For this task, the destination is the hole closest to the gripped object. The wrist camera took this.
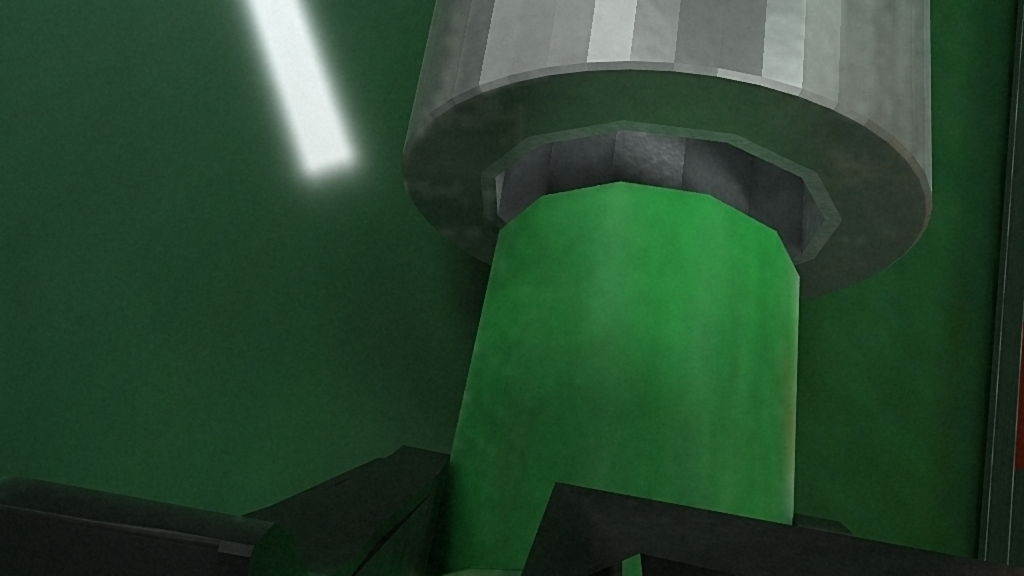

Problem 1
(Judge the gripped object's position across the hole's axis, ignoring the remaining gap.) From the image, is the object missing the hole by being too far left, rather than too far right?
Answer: Yes
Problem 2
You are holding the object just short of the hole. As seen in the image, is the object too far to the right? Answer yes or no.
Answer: No
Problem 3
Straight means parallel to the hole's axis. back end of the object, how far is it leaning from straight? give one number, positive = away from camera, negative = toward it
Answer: -9°
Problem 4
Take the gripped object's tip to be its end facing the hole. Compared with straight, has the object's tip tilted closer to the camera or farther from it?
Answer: Farther from the camera.
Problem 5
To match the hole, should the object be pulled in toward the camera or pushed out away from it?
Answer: Pulled in
